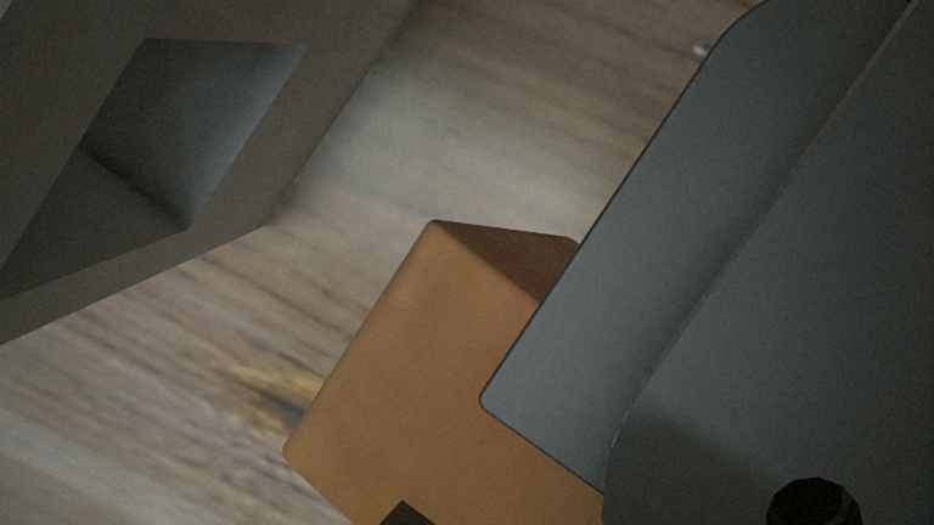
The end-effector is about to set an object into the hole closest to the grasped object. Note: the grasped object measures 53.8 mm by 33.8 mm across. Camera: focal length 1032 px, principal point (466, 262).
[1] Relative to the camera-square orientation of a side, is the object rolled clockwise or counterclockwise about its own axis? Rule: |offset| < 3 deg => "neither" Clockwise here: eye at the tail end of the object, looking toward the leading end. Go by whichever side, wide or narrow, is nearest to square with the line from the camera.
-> Counterclockwise
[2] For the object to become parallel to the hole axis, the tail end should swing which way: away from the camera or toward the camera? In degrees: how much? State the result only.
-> 18 deg away
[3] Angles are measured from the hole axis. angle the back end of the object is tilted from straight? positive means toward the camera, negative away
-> +18°
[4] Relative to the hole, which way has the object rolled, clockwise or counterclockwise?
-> Clockwise
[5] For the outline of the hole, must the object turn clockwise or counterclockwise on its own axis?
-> Counterclockwise
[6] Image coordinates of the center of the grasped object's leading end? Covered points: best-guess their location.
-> (442, 327)
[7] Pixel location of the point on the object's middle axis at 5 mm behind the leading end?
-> (469, 349)
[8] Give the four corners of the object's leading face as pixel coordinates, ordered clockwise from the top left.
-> (425, 214), (568, 234), (453, 402), (272, 453)
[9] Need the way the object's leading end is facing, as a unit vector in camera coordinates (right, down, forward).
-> [-0.75, -0.58, 0.32]
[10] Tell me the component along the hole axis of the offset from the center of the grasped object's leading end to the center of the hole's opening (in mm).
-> 44
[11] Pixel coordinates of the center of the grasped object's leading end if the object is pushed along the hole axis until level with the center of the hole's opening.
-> (188, 133)
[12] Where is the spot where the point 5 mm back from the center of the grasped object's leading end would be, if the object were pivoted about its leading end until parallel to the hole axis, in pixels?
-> (471, 349)
